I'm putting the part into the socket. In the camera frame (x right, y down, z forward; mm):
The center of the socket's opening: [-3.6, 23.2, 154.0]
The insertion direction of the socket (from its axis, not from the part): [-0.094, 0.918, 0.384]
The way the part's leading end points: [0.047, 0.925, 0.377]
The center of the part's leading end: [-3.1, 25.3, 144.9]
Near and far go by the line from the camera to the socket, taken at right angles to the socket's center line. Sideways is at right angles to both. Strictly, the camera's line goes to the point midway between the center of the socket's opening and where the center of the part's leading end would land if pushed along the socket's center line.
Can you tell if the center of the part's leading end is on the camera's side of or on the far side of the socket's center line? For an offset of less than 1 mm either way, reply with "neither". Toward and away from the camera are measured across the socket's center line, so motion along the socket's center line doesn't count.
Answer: camera's side
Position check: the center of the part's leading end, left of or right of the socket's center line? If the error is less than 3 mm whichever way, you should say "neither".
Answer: neither
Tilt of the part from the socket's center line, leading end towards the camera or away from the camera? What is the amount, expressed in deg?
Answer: 0°
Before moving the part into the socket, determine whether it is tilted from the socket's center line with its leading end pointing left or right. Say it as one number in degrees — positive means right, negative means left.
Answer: +8
